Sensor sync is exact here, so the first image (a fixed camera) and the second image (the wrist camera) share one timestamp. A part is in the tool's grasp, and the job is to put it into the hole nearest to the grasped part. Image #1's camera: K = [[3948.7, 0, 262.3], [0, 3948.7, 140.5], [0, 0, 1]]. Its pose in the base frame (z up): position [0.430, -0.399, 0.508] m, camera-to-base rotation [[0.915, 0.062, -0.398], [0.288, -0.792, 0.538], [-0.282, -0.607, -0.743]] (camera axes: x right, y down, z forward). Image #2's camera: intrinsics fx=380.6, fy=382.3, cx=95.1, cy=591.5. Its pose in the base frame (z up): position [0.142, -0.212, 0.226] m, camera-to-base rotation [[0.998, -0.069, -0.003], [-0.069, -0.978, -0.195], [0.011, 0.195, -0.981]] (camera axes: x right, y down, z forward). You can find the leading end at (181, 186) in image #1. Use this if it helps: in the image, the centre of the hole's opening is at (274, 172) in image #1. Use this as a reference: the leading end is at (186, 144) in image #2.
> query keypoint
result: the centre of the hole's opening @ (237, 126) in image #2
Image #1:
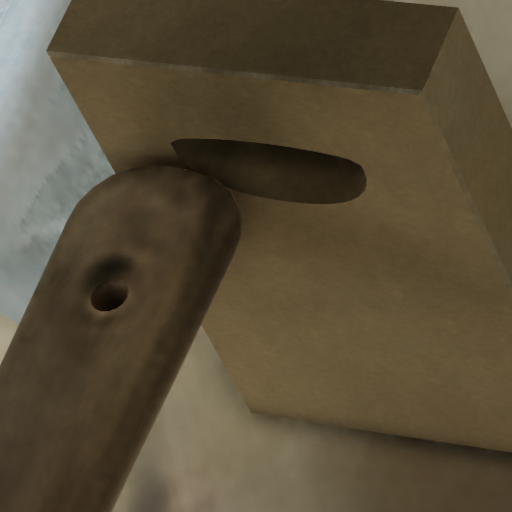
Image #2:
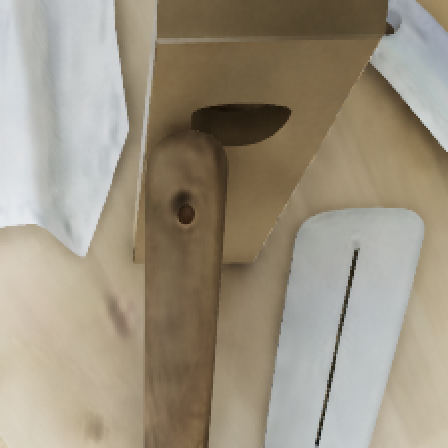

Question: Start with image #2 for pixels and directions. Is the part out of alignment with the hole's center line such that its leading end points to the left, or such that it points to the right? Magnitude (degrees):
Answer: 0°
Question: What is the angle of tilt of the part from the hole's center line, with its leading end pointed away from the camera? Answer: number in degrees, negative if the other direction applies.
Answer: 1
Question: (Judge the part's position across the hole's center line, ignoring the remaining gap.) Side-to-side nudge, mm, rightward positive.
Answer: 16.3 mm
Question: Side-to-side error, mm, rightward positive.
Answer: -16.3 mm
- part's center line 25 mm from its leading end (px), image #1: (119, 319)
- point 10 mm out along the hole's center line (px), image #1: (249, 226)
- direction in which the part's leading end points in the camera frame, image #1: [0.36, -0.78, 0.52]
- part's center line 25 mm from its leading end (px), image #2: (183, 228)
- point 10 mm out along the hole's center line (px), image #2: (234, 162)
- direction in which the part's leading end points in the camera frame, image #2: [0.00, -0.98, -0.18]
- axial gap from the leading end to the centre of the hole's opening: 2.2 mm
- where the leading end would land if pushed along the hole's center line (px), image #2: (187, 136)
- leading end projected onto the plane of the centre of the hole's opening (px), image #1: (187, 174)
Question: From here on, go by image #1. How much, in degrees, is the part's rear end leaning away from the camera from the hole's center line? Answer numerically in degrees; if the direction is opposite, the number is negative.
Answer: -1
